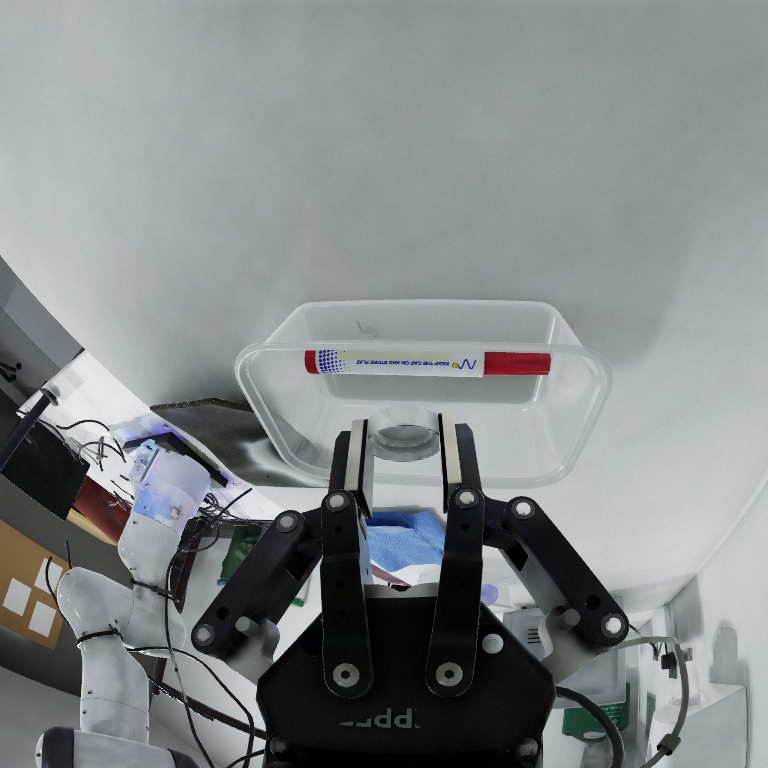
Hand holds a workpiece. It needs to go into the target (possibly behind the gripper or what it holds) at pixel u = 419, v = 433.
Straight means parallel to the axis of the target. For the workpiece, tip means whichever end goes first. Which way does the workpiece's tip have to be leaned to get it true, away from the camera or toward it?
Away

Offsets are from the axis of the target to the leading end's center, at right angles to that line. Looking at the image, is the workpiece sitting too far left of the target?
Yes

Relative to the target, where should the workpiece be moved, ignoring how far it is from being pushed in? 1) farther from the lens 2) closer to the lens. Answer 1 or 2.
1

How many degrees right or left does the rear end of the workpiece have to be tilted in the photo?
8° left.

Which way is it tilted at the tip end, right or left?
left

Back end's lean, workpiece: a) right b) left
a
